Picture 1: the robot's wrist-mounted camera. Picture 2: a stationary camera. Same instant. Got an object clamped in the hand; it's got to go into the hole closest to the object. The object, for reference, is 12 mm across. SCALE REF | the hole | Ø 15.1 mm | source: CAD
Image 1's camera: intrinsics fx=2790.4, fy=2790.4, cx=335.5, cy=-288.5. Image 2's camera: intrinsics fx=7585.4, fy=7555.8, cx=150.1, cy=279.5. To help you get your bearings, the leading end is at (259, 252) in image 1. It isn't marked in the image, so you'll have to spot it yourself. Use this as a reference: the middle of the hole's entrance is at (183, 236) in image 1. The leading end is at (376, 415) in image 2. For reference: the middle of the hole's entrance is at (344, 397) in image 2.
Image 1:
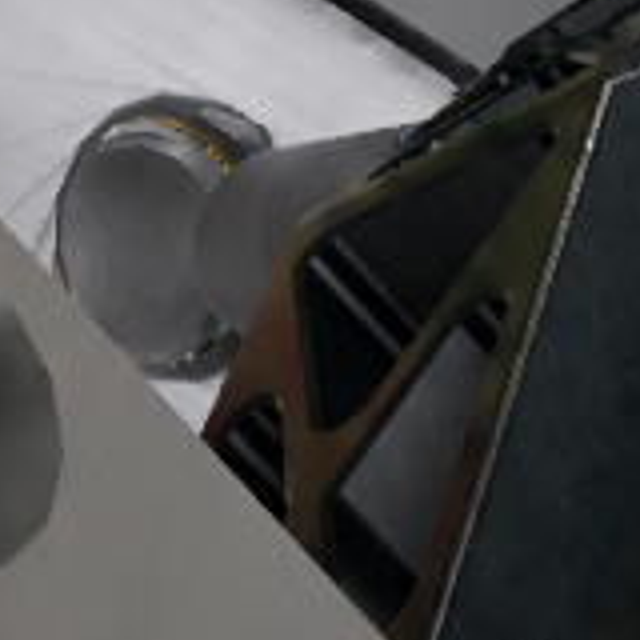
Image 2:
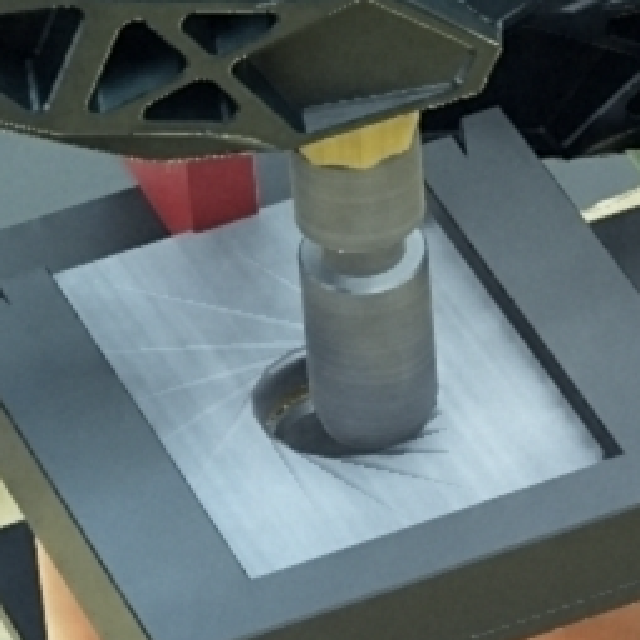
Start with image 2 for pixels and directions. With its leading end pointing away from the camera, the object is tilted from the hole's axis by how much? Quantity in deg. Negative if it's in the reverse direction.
1
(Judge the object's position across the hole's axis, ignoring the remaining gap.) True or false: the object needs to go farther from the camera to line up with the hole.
True
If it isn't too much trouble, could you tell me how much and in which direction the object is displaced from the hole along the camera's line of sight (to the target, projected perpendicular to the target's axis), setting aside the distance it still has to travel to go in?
4 mm toward the camera
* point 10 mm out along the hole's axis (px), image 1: (273, 221)
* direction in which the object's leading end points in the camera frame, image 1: [-0.56, 0.23, 0.79]
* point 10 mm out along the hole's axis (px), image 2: (336, 315)
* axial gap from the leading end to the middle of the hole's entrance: 1 mm
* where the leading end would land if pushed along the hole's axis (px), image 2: (376, 422)
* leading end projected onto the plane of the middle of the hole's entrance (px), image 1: (252, 253)
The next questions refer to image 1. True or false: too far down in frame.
True
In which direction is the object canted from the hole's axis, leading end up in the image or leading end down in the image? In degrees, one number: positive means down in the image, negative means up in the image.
0
